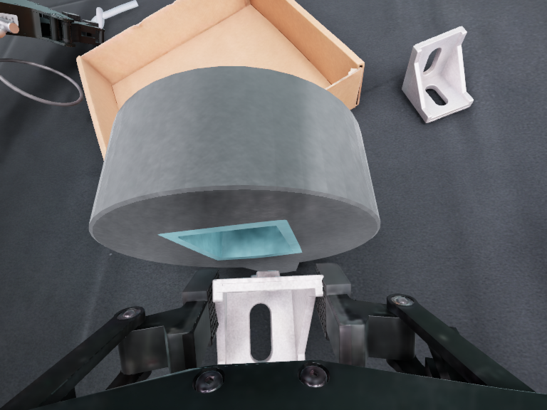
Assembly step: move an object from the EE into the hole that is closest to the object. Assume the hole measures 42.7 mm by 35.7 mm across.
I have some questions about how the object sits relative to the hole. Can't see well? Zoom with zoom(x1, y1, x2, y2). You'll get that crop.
zoom(90, 140, 360, 410)
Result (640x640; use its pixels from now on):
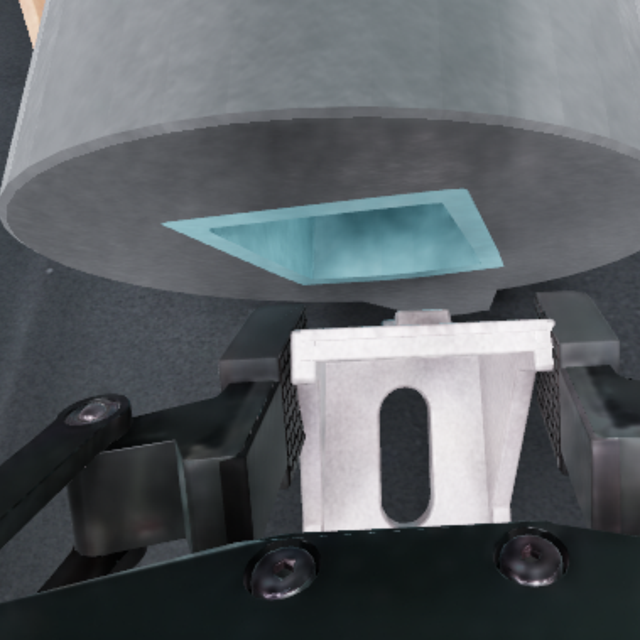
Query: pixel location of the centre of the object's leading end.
(410, 315)
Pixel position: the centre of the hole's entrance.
(365, 250)
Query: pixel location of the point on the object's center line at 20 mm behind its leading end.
(414, 449)
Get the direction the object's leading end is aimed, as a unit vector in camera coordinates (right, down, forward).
[-0.05, -0.96, 0.29]
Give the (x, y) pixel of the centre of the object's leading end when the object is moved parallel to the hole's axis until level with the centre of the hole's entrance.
(408, 246)
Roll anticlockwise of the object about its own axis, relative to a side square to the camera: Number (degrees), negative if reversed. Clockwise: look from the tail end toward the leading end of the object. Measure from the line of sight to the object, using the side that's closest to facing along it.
-5.9
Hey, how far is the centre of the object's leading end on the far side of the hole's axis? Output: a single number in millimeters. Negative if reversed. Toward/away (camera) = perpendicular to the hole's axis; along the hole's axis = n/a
-2
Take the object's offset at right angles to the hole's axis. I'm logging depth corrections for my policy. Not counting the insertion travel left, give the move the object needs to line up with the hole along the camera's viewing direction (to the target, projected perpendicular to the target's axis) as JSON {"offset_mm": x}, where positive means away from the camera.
{"offset_mm": 2}
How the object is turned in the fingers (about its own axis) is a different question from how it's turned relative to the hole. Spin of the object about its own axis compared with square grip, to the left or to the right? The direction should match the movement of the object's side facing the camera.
right
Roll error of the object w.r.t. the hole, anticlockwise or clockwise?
clockwise
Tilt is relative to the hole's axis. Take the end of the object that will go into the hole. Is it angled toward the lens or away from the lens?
Toward the lens
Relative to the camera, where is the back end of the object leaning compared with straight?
Away from the camera
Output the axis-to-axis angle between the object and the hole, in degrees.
5.8
